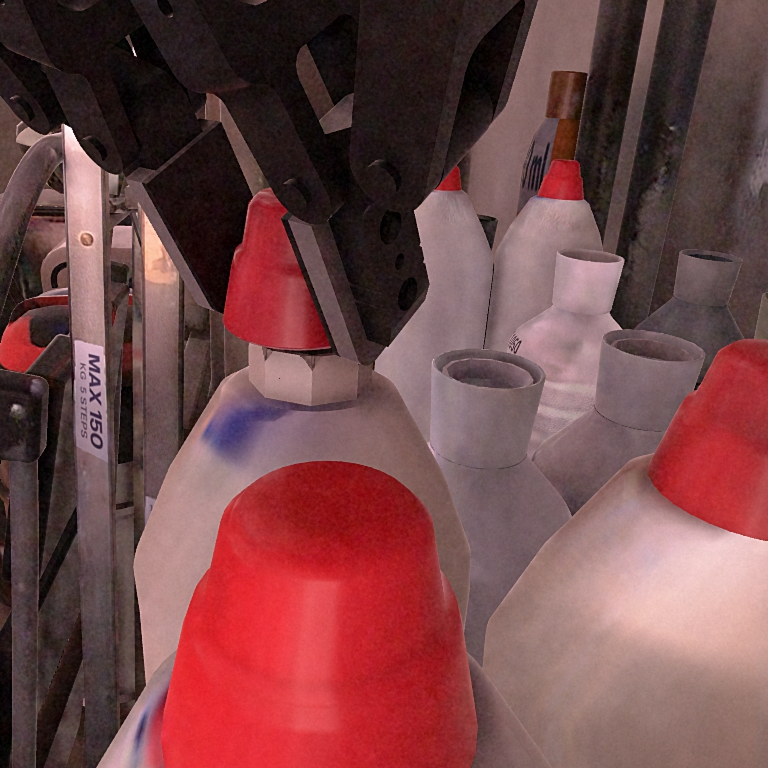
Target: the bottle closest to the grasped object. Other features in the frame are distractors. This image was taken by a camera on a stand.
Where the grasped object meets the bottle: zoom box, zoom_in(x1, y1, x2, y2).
zoom_in(170, 160, 440, 430)
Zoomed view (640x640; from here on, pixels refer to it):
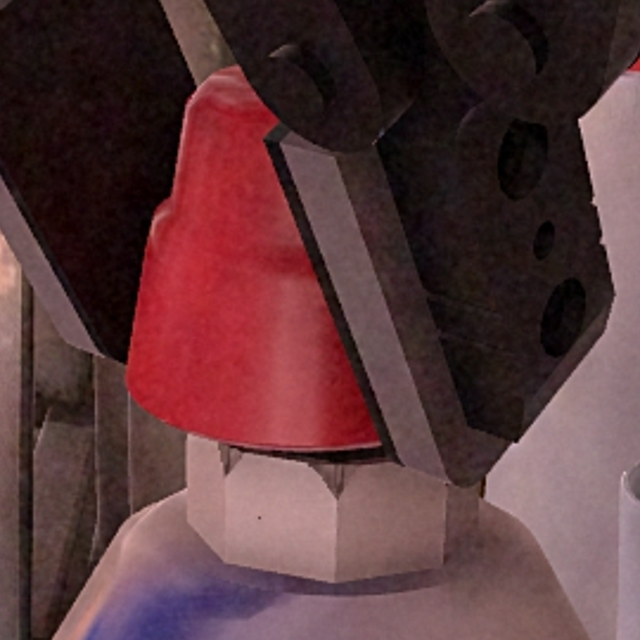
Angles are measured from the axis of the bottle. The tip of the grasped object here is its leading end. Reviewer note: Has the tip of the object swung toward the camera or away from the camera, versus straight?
The tip has swung 4° away from the camera.
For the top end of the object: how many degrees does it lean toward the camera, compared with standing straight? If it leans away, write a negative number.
+4°
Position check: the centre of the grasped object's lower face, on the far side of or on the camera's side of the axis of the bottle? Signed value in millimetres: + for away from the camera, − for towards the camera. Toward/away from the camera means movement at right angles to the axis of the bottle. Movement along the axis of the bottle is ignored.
-3
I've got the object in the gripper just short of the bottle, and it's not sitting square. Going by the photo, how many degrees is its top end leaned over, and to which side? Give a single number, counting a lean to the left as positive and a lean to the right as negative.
3°
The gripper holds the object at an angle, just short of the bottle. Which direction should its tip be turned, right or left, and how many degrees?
Left, 3 degrees
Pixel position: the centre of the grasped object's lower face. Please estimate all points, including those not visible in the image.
(314, 379)
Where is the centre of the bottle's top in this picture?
(336, 415)
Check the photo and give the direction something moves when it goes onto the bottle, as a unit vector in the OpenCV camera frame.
[-0.07, 0.92, 0.38]
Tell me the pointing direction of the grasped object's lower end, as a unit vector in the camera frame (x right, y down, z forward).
[-0.03, 0.89, 0.45]
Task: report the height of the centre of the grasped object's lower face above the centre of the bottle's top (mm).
5
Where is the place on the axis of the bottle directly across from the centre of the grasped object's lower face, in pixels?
(338, 371)
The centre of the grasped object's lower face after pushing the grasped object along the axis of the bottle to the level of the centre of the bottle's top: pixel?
(313, 425)
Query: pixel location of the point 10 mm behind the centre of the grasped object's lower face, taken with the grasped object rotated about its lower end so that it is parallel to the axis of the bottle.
(317, 276)
